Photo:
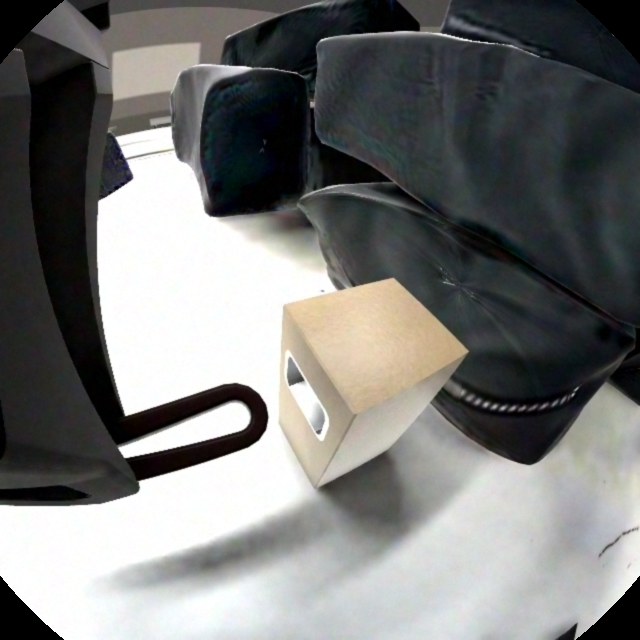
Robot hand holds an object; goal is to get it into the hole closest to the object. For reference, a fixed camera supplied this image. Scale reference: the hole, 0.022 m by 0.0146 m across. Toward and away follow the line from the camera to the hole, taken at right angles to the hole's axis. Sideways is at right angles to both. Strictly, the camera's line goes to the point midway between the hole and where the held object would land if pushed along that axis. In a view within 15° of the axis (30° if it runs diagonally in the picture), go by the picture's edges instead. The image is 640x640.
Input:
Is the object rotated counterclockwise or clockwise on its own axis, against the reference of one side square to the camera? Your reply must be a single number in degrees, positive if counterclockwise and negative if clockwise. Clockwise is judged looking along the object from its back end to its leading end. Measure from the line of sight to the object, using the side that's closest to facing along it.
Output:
3

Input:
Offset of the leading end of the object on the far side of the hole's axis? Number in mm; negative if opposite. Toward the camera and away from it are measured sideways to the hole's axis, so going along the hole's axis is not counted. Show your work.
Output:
Leading end at (265, 405), hole at (303, 396)
Gap along the axis ≈ 12.4 mm
Pushed straight in, it lands at (308, 389)
Its miss has a component of 6.5 px to the near side
Scale that way ≈ 1.11 px/mm
Offset = 6.5 / 1.11 = 5.9 mm
=> -5.9

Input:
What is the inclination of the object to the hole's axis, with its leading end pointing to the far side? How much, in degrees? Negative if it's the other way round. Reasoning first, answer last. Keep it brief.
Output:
Leading end at (265, 405)
30 mm back along its center line: (154, 443)
If it were straight, that would be at (153, 441)
The difference has a component of 0.5 px to the far side
At about 0.94 px/mm, that's 0.5 / 0.94 = 0.5 mm
Its back end leans asin(0.5 / 30) = 1° that way, so its leading end points to the near side
=> -1

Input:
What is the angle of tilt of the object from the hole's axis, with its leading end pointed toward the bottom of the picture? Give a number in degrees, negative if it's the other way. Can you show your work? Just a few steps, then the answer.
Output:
Leading end at (265, 405)
30 mm back along its center line: (154, 443)
If it were straight, that would be at (153, 441)
The difference has a component of 1.3 px toward the bottom of the picture
At about 4.12 px/mm, that's 1.3 / 4.12 = 0.3 mm
Its back end leans asin(0.3 / 30) = 1° that way, so its leading end points toward the top of the picture
=> -1

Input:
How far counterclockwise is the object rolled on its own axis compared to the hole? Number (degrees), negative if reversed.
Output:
-24

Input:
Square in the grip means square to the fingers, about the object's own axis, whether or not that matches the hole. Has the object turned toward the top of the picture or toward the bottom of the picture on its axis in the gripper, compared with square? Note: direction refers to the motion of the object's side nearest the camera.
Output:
down

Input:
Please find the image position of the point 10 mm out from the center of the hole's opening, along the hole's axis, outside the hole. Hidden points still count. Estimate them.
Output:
(271, 408)

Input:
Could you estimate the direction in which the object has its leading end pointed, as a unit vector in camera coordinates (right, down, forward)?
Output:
[0.87, -0.27, 0.42]
